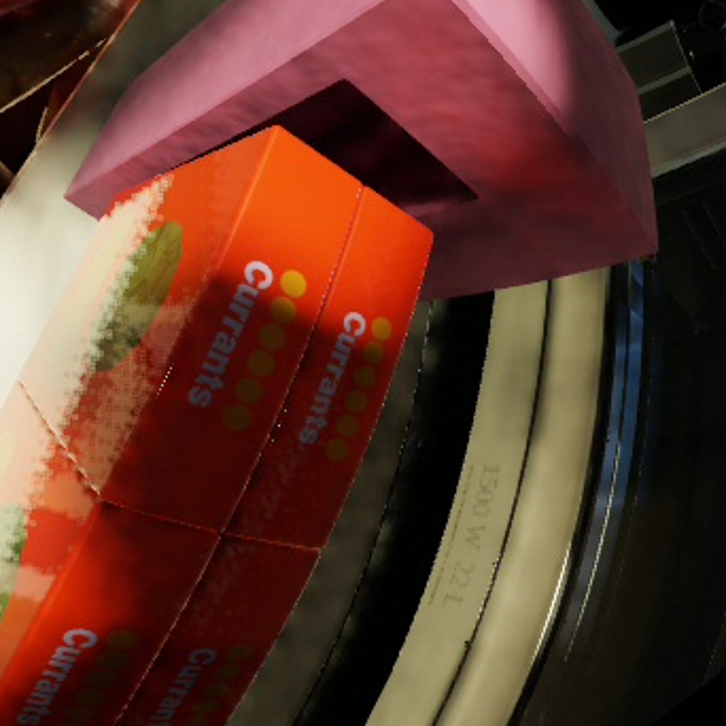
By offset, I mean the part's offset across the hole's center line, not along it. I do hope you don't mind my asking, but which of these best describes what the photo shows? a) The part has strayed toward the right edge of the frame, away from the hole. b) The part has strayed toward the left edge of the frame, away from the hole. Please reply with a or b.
b

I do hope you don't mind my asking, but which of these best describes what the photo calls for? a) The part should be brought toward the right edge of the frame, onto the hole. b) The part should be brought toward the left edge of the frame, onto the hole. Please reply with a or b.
a

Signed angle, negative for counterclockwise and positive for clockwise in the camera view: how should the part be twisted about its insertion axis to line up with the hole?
2.7°

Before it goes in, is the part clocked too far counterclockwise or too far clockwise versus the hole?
counterclockwise

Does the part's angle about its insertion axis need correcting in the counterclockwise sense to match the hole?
No.

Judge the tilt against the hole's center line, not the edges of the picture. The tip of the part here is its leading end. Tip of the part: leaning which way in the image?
Right

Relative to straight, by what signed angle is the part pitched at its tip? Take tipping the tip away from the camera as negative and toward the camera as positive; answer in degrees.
+6.3°
